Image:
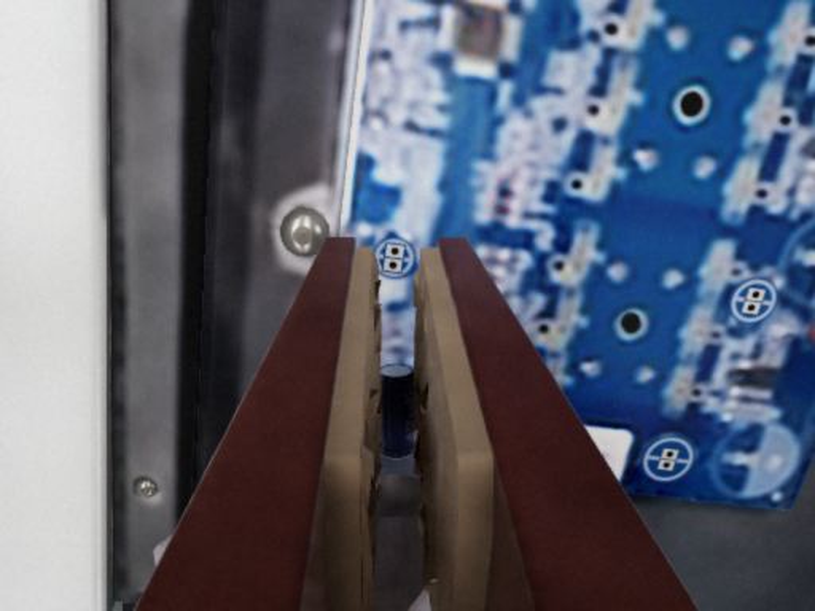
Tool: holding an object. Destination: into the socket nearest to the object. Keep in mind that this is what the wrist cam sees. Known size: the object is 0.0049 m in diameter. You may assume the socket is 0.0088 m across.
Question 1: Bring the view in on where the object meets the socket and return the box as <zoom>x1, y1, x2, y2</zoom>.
<zoom>230, 340, 500, 610</zoom>
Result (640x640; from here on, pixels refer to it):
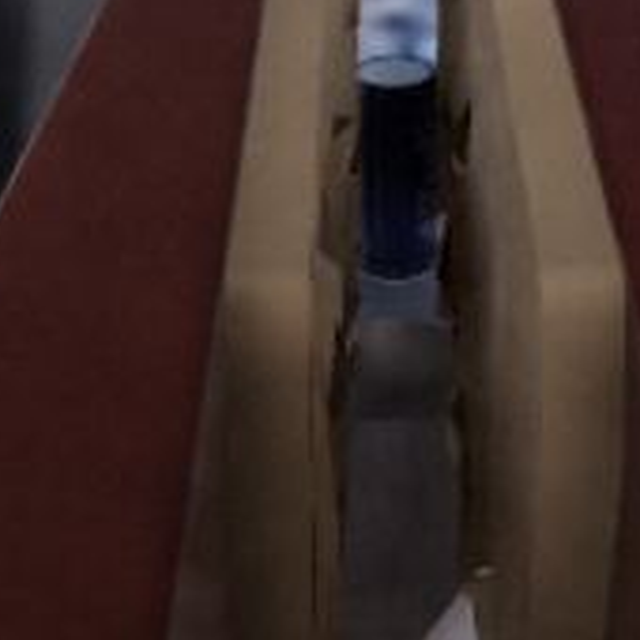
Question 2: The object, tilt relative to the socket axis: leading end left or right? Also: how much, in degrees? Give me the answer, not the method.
right, 0.9 deg
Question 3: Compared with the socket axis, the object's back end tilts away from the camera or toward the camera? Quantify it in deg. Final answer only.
away, 1.8 deg
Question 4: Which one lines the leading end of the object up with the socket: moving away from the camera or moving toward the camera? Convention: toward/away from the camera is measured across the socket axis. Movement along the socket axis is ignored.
toward
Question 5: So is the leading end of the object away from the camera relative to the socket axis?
yes
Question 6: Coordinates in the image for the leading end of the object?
(395, 262)
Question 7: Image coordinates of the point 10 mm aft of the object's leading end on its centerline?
(394, 88)
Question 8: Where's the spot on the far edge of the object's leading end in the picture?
(395, 239)
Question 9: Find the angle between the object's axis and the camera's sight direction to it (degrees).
59.8 deg
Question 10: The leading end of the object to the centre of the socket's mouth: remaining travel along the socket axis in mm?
3.4 mm
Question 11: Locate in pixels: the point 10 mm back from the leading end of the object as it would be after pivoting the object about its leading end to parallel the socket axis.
(397, 91)
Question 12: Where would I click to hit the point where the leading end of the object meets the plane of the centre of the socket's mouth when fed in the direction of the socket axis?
(394, 318)
